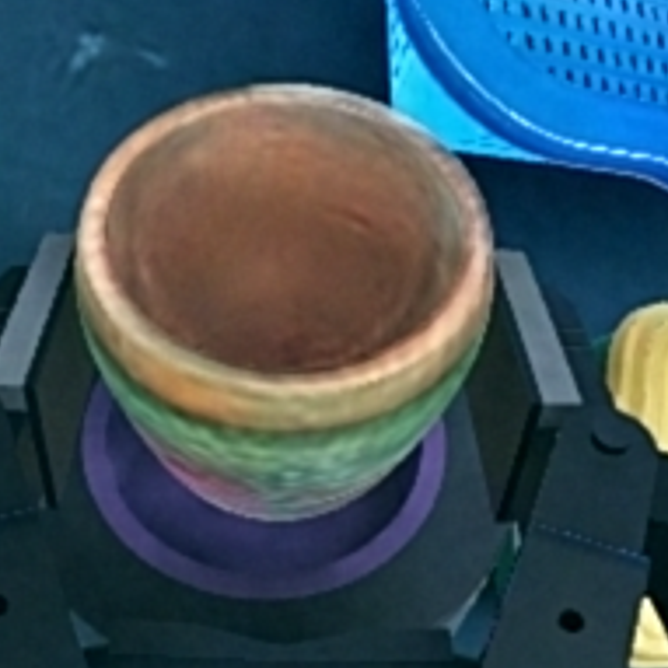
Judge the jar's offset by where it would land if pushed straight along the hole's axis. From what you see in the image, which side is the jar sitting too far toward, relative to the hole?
The right
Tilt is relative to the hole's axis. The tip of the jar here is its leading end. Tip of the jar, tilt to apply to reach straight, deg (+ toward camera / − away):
5°
